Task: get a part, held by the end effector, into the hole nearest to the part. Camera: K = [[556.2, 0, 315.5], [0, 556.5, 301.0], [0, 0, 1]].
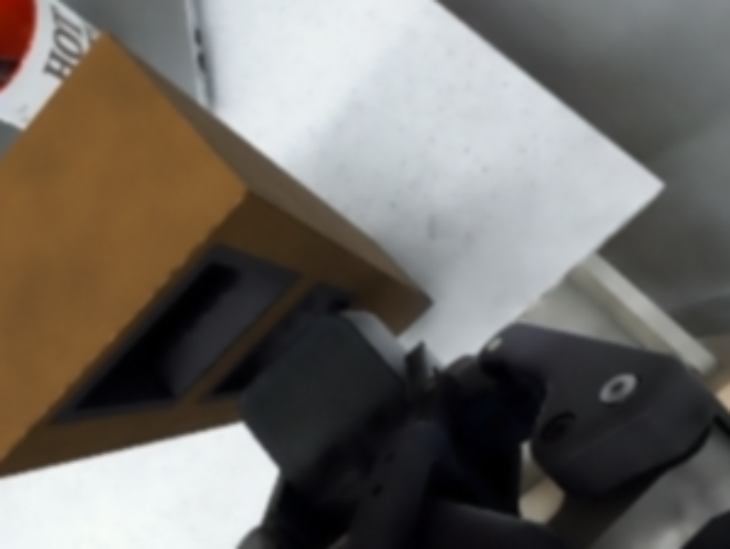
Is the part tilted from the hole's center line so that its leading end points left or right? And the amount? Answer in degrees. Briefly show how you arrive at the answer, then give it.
Leading end at (300, 348)
30 mm back along its center line: (358, 417)
If it were straight, that would be at (357, 416)
The difference has a component of 0.2 px right
At about 3.06 px/mm, that's 0.2 / 3.06 = 0.1 mm
Its back end leans asin(0.1 / 30) = 0° that way
Final answer: 0°
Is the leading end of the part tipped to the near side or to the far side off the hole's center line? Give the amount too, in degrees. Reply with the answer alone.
near side, 4°
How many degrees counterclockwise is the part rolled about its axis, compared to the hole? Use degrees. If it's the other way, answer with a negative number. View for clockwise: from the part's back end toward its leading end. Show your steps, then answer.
Across its leading end, its midline runs from (261, 386) to (342, 308)
Matched to the hole, that would run from (260, 386) to (342, 309)
So it's rolled about 2° counterclockwise
Final answer: 2
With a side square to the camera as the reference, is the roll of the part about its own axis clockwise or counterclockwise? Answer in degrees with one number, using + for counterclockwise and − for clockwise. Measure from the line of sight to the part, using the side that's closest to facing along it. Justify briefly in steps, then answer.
Across its leading end, its midline runs from (261, 386) to (342, 308)
Square to the camera, that would run from (255, 386) to (345, 310)
So it's rolled about 18° counterclockwise
Final answer: 18
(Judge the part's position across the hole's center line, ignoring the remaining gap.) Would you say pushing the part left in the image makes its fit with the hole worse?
No
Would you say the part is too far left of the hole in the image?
No
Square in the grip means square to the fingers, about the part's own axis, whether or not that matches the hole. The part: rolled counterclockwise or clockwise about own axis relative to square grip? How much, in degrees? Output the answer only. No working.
0°
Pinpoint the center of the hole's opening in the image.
(285, 345)
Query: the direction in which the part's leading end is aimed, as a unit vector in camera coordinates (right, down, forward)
[-0.64, -0.74, 0.23]
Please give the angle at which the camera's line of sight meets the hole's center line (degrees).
74°
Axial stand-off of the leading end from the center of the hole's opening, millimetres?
6.5 mm
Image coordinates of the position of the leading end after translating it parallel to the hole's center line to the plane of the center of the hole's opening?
(289, 334)
